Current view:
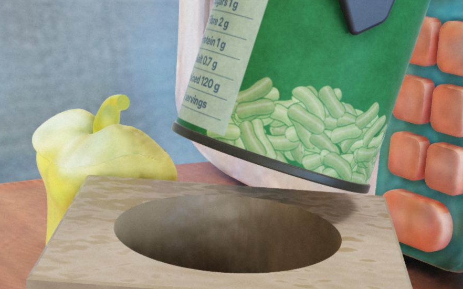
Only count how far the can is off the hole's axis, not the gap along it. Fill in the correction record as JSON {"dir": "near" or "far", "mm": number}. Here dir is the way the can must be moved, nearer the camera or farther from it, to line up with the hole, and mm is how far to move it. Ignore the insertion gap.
{"dir": "near", "mm": 31.8}
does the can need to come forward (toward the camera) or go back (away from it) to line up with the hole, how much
forward, 31.8 mm
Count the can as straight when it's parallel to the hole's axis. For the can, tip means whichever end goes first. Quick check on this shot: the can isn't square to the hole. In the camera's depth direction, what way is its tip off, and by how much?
Toward the camera, 11.8°
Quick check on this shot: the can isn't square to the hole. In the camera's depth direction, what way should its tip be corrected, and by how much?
Away from the camera, 11.8°
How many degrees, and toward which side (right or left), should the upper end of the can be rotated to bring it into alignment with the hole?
14.0° to the left
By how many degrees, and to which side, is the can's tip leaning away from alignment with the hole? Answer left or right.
14.0 degrees, left
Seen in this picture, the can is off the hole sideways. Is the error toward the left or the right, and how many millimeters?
Toward the right, 11.6 mm
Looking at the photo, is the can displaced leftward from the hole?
No
